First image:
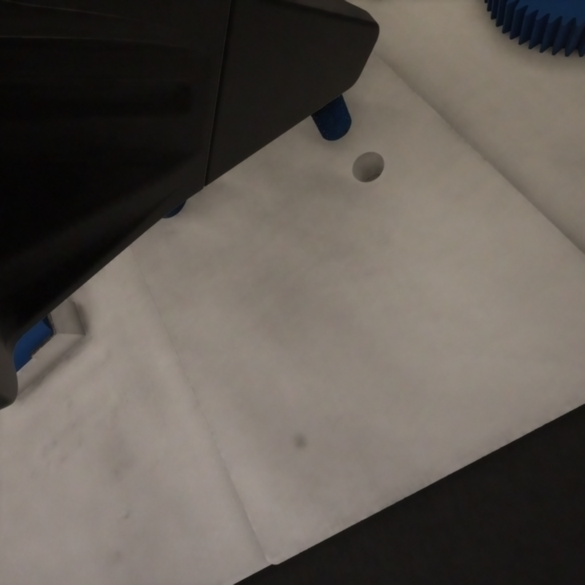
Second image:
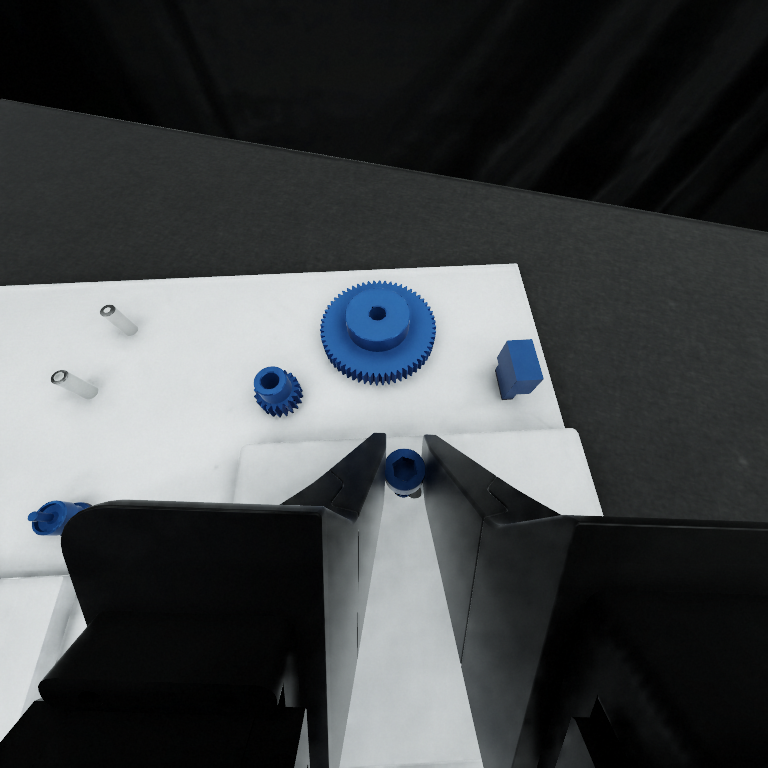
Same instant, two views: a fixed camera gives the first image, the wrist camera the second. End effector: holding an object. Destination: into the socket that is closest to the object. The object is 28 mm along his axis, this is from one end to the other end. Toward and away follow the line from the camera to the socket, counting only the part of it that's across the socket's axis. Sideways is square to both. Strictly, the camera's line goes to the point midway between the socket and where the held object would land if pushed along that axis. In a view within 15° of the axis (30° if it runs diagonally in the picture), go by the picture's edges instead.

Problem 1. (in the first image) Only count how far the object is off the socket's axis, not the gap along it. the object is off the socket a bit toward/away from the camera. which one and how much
away, 4.9 mm
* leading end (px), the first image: [335, 125]
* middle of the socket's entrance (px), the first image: [367, 166]
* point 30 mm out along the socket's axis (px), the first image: [336, 97]
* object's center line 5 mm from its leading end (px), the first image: [329, 112]
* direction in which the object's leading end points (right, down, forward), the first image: [0.39, 0.19, 0.90]
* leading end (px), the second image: [403, 486]
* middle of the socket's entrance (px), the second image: [413, 487]
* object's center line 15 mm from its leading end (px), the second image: [403, 477]
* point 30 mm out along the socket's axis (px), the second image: [420, 473]
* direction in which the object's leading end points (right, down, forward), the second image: [0.03, 0.46, 0.89]
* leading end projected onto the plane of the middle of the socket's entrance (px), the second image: [401, 492]
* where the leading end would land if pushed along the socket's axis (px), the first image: [352, 158]
